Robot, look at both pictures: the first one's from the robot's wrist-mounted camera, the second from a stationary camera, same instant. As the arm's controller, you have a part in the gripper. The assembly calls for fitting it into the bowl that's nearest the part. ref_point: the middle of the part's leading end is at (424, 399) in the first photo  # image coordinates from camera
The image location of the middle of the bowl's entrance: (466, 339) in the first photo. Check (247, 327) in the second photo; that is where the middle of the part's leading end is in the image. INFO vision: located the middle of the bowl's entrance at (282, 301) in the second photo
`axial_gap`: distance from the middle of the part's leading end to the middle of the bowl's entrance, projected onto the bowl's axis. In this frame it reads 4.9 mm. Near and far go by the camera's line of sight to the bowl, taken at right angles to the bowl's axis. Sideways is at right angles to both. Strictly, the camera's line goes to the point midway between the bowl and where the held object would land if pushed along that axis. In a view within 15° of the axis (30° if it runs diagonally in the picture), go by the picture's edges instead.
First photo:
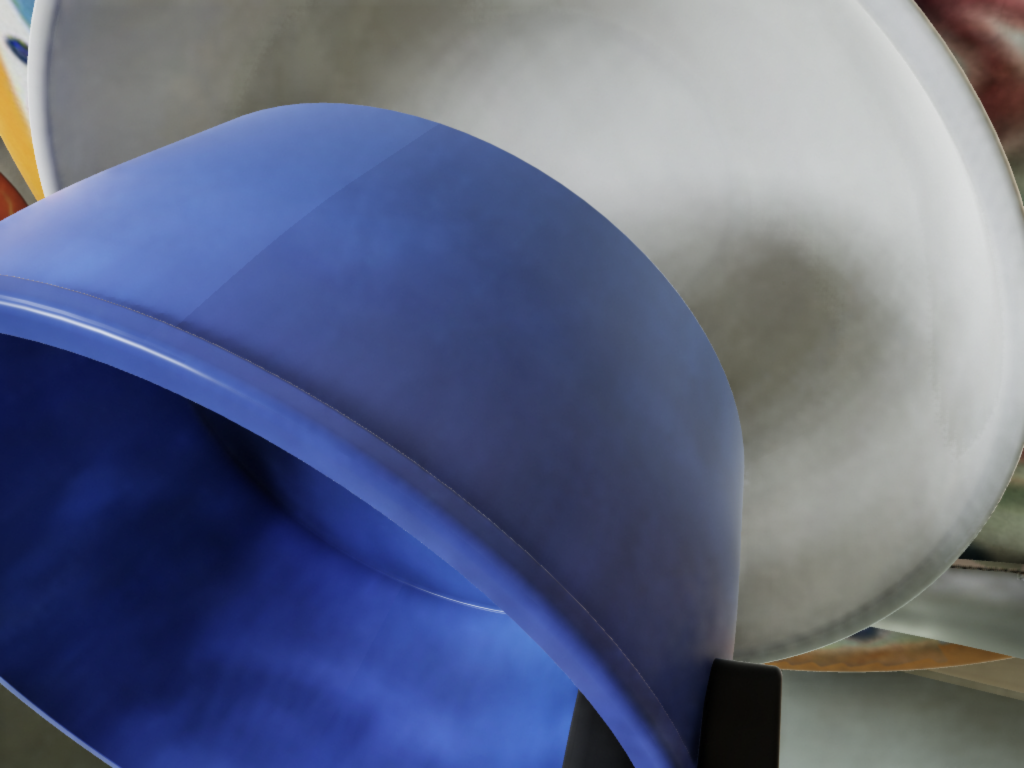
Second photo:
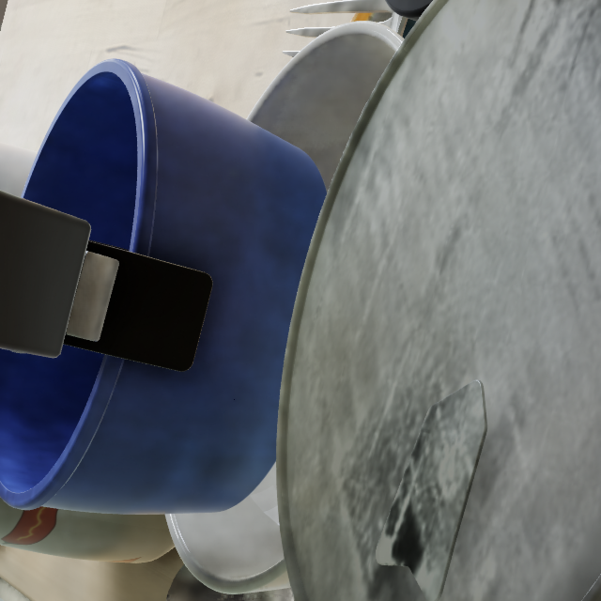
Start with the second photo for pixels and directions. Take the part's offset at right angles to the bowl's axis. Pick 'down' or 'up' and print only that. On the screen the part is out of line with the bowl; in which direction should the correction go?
up
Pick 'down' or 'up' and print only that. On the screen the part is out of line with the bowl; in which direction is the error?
down
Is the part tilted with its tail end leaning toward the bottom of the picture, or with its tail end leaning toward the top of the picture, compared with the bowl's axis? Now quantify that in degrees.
down, 1°
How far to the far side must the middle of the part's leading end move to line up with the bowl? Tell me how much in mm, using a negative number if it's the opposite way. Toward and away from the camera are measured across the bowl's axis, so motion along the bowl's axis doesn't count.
-6
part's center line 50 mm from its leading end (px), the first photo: (226, 692)
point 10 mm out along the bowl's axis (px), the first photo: (435, 384)
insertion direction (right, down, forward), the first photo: [0.39, -0.63, 0.68]
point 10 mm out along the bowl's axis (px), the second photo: (246, 291)
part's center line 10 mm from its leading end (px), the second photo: (210, 319)
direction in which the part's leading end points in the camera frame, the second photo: [0.89, 0.22, 0.40]
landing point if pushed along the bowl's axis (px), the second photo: (264, 332)
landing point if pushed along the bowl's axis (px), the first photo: (439, 378)
